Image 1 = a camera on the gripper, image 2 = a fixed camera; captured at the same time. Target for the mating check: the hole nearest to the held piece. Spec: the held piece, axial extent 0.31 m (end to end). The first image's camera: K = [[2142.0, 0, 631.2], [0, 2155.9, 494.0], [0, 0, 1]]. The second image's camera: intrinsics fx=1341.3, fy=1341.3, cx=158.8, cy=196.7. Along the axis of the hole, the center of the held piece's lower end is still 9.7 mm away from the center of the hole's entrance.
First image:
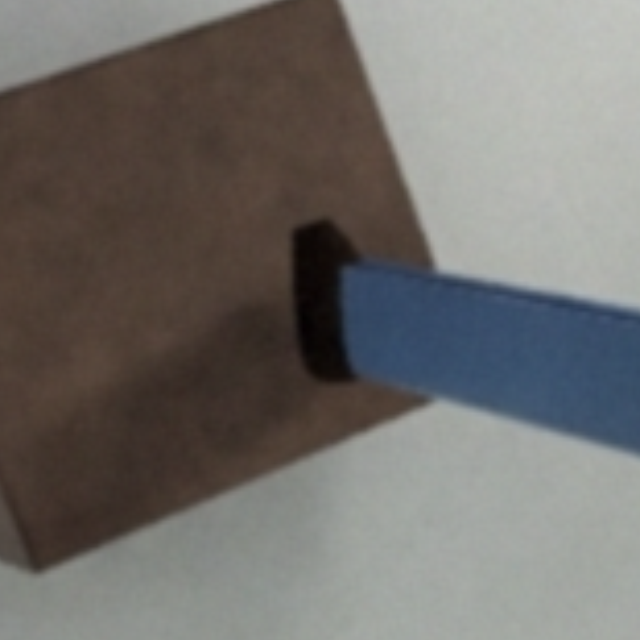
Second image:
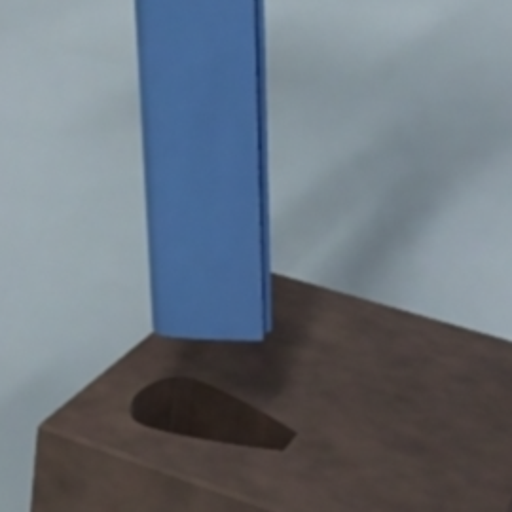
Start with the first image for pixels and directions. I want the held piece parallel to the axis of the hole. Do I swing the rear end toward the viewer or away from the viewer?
toward
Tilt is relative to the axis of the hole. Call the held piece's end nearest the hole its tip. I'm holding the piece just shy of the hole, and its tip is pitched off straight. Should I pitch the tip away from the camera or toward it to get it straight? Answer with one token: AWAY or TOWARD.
AWAY
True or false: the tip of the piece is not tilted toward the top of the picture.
False
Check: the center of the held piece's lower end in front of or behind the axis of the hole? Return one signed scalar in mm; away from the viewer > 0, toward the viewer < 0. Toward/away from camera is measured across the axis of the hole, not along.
-0.3
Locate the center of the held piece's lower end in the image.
[370, 319]
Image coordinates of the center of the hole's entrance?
[339, 301]
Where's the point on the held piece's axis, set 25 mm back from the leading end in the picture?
[485, 346]
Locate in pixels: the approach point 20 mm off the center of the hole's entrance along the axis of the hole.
[407, 295]
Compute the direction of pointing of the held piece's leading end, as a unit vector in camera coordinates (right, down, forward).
[-0.55, -0.17, 0.82]
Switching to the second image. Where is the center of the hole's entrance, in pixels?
[213, 416]
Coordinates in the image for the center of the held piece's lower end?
[210, 326]
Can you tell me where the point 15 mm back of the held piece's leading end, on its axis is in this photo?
[205, 193]
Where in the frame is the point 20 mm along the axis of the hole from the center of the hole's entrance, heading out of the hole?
[236, 245]
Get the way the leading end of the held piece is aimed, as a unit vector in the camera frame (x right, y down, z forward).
[0.05, 0.94, 0.33]
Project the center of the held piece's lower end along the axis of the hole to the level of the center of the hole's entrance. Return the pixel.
[200, 406]
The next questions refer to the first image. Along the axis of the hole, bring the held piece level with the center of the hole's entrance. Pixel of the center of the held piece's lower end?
[338, 320]
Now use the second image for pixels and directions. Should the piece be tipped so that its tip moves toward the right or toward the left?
Its tip should move toward the left.
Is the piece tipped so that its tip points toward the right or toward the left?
Its tip points toward the right.
